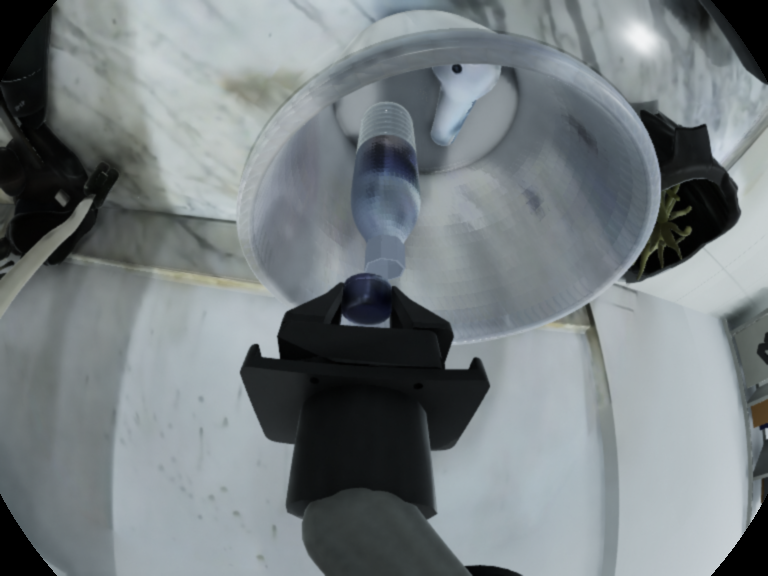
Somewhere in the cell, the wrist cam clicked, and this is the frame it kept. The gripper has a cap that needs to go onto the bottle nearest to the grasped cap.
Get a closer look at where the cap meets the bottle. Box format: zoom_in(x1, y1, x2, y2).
zoom_in(280, 210, 420, 350)
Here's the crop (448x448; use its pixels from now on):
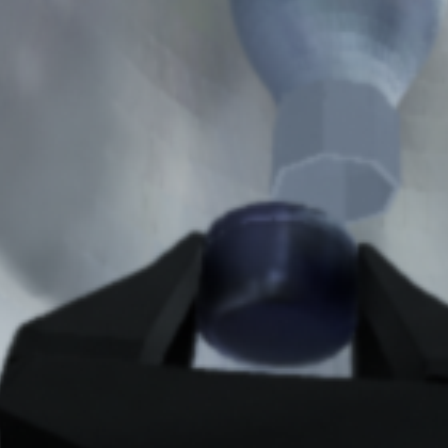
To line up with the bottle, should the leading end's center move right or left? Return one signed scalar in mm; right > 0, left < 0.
11.8
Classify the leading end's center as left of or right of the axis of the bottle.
Left
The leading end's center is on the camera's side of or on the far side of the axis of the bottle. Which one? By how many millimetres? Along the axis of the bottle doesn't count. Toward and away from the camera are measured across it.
7.1 mm to the far side
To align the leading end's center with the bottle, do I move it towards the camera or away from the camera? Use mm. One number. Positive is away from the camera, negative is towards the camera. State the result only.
-7.1
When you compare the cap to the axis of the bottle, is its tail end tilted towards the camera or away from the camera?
Towards
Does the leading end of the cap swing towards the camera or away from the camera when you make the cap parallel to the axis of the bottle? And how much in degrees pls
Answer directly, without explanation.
6° towards
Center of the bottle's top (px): (335,191)
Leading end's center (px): (280,243)
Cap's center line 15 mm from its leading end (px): (277,300)
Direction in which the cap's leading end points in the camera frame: [0.02, -0.81, 0.58]
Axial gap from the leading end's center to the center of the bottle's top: 9.4 mm
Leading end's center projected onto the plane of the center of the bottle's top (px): (282,207)
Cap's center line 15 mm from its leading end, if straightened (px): (277,303)
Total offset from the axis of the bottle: 13.7 mm
